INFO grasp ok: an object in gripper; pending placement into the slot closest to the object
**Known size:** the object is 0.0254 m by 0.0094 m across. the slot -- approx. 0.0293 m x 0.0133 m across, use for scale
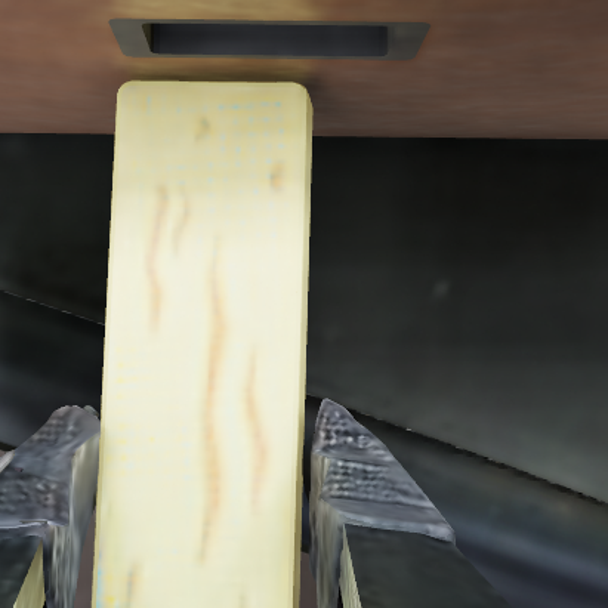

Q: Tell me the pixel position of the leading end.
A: (217, 87)
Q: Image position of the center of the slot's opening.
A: (269, 40)
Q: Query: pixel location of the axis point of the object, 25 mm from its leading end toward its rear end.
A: (209, 274)
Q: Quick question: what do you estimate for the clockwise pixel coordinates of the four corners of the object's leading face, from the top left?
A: (117, 79), (308, 81), (312, 96), (132, 94)
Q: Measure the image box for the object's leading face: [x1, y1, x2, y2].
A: [117, 79, 312, 96]
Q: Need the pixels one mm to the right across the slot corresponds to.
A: 8.4
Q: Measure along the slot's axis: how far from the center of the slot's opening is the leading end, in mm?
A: 2 mm
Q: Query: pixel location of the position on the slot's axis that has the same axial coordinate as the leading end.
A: (269, 53)
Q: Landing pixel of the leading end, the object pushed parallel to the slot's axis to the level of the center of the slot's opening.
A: (217, 76)
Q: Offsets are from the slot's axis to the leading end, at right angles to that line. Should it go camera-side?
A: Yes.
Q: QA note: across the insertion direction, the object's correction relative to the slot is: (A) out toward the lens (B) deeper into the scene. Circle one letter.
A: A
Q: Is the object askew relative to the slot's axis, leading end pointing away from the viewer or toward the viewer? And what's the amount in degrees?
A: toward, 1 degree
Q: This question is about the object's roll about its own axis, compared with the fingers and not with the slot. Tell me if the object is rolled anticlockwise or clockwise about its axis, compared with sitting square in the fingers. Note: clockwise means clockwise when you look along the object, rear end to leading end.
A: anticlockwise
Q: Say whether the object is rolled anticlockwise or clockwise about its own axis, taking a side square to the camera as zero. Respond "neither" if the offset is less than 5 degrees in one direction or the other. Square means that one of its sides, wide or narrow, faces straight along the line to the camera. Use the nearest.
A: anticlockwise
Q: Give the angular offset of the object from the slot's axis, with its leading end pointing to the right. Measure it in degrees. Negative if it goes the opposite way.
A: 1
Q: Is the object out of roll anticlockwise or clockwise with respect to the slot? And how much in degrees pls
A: anticlockwise, 6 degrees
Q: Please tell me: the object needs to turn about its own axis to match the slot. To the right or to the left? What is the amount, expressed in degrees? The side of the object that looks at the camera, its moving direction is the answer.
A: right, 6 degrees
